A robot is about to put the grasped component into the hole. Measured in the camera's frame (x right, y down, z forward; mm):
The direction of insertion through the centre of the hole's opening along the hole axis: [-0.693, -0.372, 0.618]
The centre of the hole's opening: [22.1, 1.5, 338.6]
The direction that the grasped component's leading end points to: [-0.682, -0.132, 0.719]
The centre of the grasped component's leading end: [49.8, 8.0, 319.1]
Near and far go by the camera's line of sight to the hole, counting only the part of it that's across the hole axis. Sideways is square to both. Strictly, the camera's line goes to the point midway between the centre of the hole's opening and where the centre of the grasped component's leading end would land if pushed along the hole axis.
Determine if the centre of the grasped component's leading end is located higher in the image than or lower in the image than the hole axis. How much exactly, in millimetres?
Higher, 7.3 mm
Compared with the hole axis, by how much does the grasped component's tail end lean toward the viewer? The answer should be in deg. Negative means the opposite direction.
9
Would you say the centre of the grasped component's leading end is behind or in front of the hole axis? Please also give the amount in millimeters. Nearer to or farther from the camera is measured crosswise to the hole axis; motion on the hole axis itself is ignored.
Behind, 2.0 mm
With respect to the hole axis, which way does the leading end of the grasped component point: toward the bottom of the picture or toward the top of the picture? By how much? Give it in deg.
Down, 12°
